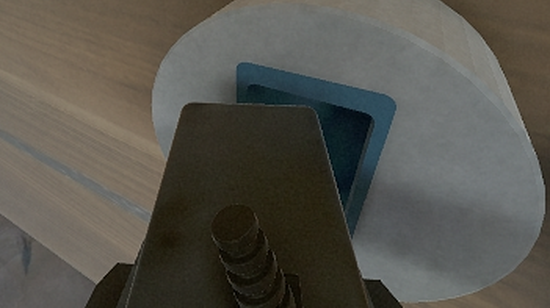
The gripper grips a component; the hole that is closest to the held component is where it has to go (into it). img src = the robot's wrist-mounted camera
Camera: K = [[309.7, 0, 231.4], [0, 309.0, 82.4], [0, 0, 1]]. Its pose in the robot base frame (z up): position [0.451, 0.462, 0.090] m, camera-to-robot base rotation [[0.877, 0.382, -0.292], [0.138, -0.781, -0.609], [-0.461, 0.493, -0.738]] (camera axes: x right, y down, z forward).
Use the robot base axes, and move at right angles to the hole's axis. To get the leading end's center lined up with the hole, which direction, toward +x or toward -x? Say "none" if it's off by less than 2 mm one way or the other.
+x
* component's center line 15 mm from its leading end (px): (244, 237)
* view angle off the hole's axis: 51°
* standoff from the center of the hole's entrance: 9 mm
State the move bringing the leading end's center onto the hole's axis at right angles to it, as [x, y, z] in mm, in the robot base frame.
[11.5, -1.4, 0.0]
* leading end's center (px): (245, 182)
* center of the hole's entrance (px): (294, 181)
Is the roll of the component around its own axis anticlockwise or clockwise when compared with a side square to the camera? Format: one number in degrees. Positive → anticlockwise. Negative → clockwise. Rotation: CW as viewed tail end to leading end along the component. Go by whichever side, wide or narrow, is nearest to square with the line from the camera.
-1
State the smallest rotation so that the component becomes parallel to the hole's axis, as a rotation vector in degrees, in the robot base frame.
[3, -24, 0]
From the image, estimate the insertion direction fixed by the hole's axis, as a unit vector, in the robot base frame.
[0.00, 0.00, -1.00]
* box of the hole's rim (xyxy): [245, 81, 377, 260]
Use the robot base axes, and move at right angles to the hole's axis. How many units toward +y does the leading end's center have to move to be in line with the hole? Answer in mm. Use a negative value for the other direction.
-1
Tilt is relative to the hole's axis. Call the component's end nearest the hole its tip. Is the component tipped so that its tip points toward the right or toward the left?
Its tip points toward the left.
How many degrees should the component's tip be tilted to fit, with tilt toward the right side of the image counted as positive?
24°
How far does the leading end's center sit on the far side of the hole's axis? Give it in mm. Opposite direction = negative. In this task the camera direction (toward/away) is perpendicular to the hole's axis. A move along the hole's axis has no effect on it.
-1
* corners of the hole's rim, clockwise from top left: (246, 81), (377, 115), (333, 260), (245, 220)
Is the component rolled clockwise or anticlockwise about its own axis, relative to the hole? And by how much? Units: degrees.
2° clockwise
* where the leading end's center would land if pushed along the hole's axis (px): (258, 159)
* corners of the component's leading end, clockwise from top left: (183, 97), (316, 102), (287, 240), (197, 236)
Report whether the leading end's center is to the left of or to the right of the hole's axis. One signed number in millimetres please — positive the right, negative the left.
-12
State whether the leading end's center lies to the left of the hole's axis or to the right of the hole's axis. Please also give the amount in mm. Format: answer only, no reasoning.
12 mm left
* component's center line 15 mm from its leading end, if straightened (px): (217, 229)
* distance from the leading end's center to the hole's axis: 12 mm
